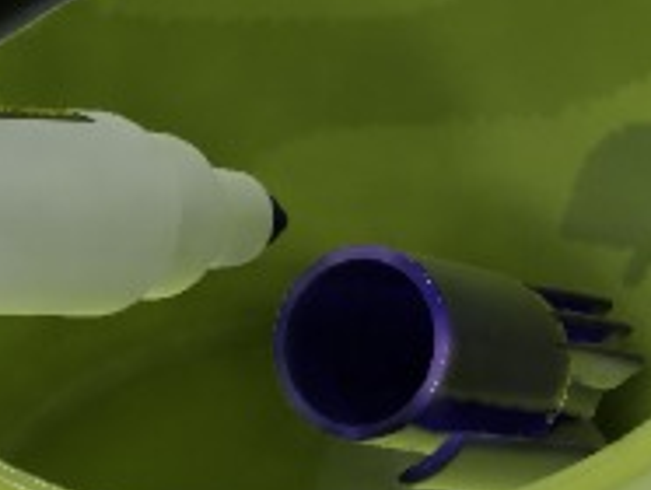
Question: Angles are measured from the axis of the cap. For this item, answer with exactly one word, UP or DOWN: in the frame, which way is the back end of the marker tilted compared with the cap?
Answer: DOWN
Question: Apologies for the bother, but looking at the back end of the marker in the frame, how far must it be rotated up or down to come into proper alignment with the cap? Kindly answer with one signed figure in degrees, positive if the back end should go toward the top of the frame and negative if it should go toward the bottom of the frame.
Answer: +5°
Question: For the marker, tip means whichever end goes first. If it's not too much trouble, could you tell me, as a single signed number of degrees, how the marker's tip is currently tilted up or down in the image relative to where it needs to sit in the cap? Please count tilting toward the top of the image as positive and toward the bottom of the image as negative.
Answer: +5°
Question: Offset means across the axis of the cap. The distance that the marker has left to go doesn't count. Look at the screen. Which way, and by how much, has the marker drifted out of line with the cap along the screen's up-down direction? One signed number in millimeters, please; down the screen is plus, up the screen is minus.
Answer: -8.0 mm
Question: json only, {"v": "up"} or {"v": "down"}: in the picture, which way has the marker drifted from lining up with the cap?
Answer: {"v": "up"}
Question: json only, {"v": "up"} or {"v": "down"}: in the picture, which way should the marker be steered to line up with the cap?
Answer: {"v": "down"}
